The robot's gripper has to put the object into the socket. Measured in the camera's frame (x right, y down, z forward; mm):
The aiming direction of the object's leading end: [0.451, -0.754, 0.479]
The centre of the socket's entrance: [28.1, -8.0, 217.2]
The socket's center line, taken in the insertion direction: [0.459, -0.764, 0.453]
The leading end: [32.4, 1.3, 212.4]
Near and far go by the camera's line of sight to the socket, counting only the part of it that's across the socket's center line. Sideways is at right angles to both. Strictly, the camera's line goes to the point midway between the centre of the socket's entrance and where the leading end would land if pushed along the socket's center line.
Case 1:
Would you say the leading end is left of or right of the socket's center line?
Right

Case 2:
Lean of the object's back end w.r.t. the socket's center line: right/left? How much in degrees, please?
0 degrees

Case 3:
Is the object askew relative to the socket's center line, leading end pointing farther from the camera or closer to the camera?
Farther
